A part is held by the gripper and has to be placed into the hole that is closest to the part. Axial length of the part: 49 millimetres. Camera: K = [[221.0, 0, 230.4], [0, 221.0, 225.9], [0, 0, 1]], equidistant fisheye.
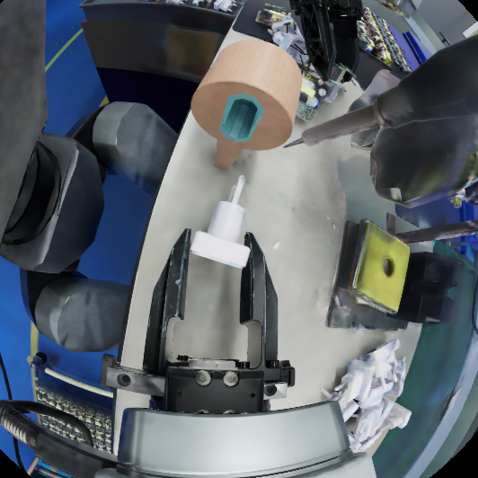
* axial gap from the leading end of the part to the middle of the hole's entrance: 24.2 mm
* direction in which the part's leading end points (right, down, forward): [0.30, -0.94, 0.17]

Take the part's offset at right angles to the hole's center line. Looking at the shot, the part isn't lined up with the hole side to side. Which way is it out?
Right
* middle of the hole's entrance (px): (239, 121)
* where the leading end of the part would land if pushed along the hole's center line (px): (249, 148)
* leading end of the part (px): (238, 181)

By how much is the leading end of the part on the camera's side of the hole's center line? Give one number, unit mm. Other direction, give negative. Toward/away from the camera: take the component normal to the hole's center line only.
-24.3

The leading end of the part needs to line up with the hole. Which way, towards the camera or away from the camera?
towards
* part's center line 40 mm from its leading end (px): (218, 245)
